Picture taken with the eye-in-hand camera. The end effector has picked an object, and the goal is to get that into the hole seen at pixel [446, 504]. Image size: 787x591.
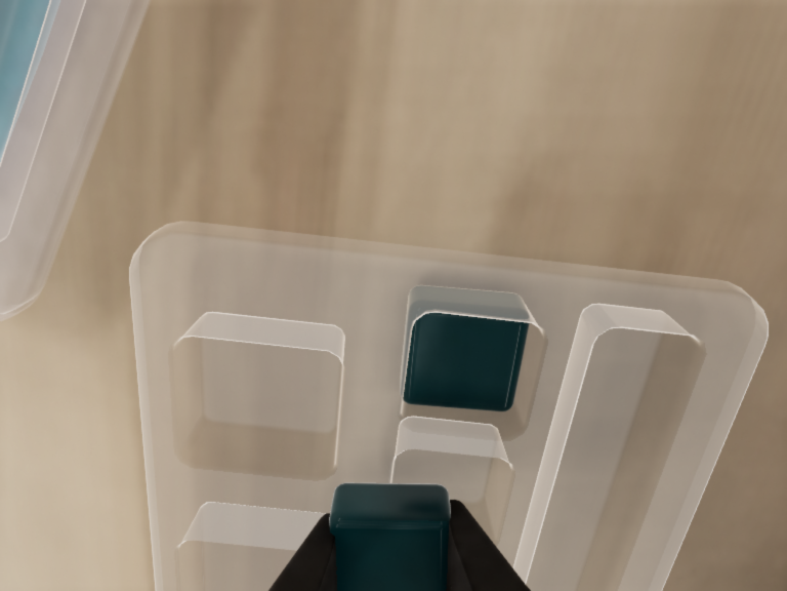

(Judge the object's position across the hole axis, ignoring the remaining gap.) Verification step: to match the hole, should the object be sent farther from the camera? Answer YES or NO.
NO
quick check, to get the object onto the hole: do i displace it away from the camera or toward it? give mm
toward the camera, 1.3 mm
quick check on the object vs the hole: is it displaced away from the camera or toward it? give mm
away from the camera, 1.3 mm
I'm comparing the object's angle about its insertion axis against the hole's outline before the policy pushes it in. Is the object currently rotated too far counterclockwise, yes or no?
Yes.
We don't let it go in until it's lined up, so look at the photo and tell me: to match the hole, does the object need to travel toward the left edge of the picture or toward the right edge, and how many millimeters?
Toward the right edge, 10.3 mm
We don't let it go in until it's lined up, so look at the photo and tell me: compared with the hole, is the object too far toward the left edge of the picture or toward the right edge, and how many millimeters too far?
Toward the left edge, 10.3 mm
